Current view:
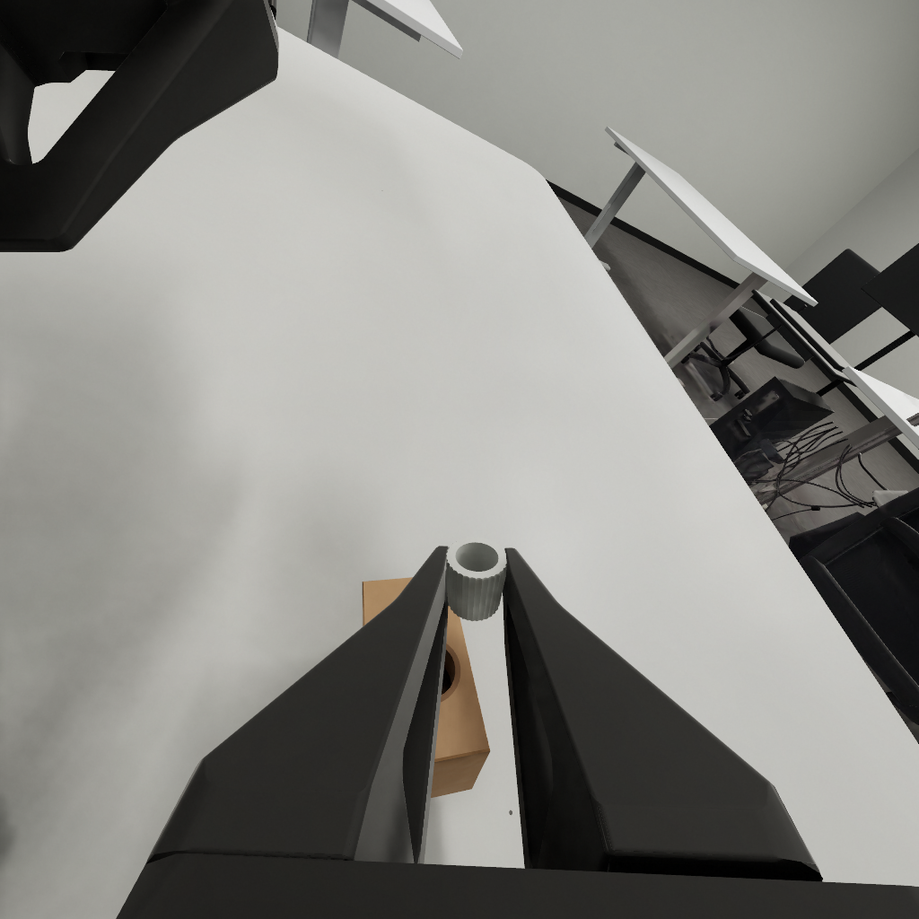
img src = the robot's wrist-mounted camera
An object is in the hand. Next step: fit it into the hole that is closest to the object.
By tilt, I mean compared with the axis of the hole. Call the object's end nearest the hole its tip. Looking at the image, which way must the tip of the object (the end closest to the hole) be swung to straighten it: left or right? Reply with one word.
left
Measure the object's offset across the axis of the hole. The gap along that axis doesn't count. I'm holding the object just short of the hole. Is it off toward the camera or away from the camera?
It's off away from the camera.
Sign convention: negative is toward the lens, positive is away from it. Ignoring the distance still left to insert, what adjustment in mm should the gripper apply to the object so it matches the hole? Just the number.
-9
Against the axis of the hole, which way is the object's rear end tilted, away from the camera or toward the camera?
Away
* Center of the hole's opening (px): (427, 668)
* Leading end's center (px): (473, 601)
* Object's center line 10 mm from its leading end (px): (475, 574)
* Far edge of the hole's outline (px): (434, 642)
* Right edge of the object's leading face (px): (499, 606)
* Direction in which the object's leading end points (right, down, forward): [-0.04, 0.88, 0.47]
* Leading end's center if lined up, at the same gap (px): (435, 623)
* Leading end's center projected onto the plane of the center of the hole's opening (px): (461, 647)
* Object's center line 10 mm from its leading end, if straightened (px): (479, 579)
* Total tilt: 10.4 degrees
